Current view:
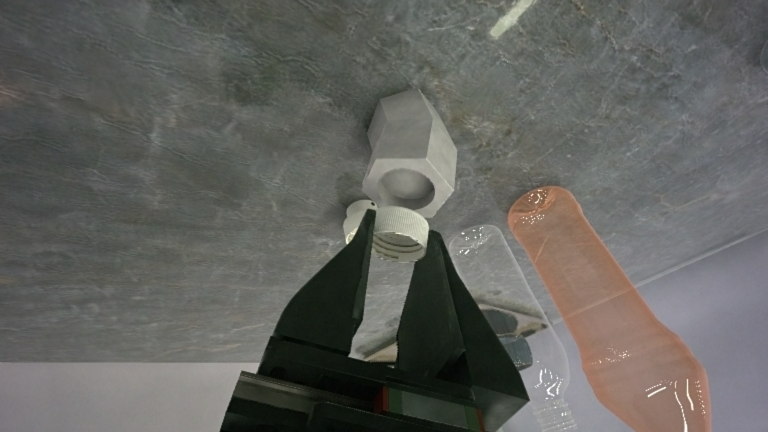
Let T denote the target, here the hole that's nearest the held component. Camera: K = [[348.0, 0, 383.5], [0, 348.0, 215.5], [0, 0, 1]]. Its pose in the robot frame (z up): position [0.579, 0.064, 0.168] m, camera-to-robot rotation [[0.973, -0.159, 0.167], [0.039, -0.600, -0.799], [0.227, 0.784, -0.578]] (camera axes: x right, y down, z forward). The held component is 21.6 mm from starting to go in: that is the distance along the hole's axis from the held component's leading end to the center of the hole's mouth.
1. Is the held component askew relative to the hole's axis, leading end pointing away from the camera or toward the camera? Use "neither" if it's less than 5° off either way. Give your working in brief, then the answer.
Leading end at (398, 222)
10 mm back along its center line: (395, 240)
If it were straight, that would be at (395, 238)
The difference has a component of 1.6 px away from the camera
At about 1.26 px/mm, that's 1.6 / 1.26 = 1.3 mm
Its tail end leans asin(1.3 / 10) = 7° that way, so its leading end points toward the camera
Answer: Toward
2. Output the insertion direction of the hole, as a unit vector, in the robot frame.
[0.41, -0.04, -0.91]
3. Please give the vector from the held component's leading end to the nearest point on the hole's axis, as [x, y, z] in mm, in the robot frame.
[0.2, 0.0, 0.1]
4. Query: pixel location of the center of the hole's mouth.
(405, 190)
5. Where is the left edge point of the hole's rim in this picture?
(376, 184)
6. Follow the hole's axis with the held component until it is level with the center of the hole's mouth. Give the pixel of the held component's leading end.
(405, 190)
